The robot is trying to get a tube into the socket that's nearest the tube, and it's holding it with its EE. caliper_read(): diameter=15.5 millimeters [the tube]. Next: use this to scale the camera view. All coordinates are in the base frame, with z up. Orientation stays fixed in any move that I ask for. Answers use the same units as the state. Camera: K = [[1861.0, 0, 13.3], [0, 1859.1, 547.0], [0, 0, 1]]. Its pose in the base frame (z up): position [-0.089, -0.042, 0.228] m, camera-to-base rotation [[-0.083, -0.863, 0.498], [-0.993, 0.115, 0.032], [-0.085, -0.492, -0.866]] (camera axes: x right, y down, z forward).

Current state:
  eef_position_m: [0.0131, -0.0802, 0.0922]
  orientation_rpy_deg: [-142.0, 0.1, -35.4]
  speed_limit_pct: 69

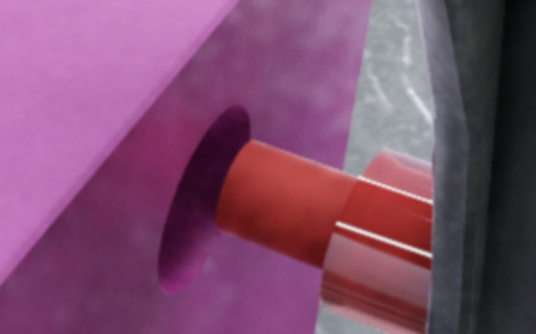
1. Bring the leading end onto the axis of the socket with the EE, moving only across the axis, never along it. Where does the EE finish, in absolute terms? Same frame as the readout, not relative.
[0.0130, -0.0801, 0.0883]
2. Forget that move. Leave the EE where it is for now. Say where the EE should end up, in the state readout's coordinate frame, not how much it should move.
[0.0131, -0.0802, 0.0922]
